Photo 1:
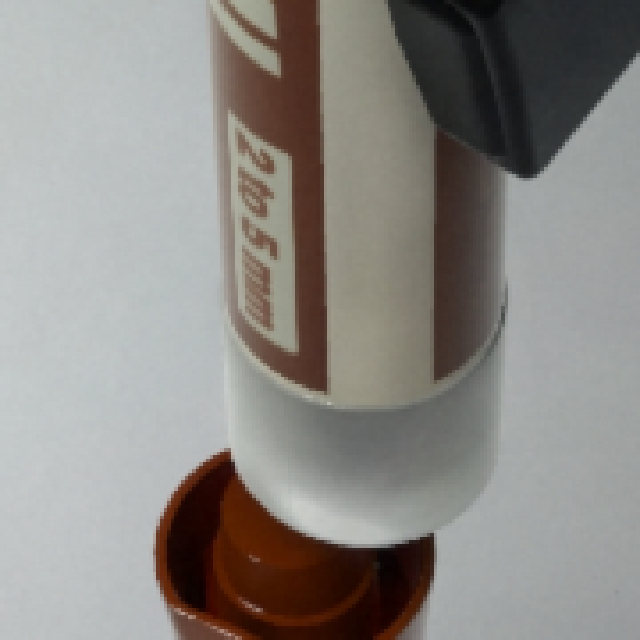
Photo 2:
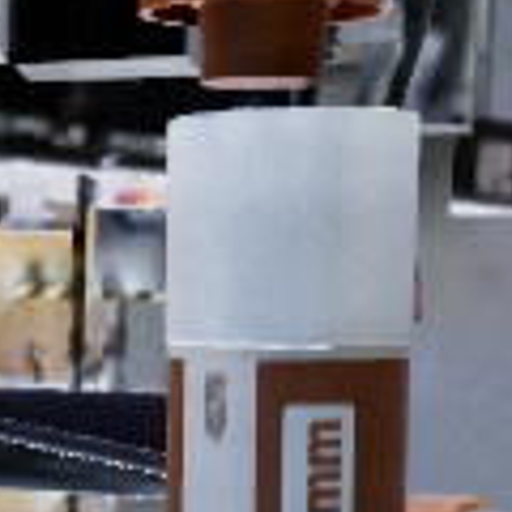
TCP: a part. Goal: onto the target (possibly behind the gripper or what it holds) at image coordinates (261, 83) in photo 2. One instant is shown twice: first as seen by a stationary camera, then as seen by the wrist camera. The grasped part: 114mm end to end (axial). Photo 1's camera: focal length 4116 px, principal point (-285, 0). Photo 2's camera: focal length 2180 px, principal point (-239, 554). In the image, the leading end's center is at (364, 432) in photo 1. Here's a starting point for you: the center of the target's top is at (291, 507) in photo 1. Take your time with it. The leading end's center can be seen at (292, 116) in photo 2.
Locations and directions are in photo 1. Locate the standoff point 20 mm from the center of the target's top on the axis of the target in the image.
(280, 333)
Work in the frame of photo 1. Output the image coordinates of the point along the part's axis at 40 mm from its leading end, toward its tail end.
(359, 59)
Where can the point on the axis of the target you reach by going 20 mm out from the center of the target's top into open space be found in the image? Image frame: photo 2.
(251, 348)
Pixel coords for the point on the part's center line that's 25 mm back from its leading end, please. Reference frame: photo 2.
(285, 458)
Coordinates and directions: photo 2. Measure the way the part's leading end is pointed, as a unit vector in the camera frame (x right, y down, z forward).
[-0.01, -0.99, -0.12]
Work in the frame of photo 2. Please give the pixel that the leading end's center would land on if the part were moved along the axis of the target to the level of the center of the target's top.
(293, 74)
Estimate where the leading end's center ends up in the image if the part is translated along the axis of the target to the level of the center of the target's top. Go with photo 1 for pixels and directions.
(365, 457)
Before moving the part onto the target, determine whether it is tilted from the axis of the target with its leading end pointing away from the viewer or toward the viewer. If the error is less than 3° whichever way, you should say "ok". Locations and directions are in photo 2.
ok
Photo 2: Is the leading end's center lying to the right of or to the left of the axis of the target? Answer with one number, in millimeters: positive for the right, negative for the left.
2.3
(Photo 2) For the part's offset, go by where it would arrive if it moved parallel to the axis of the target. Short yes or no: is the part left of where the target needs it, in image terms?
No
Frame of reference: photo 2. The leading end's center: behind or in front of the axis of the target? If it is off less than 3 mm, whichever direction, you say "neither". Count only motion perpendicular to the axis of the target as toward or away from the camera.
in front
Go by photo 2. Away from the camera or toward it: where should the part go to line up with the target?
Away from it
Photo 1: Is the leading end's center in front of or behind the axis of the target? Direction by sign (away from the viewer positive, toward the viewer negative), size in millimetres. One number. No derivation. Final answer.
3.8
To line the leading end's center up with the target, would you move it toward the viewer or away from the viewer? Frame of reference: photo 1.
toward
